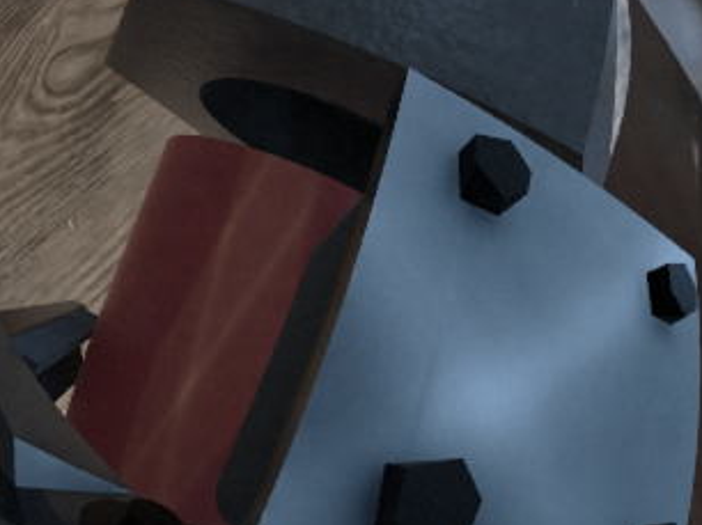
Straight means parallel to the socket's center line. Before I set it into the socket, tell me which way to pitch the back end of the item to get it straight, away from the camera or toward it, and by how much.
Away from the camera by 3.2°
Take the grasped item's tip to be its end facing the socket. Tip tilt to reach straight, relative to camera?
3.2° toward the camera.
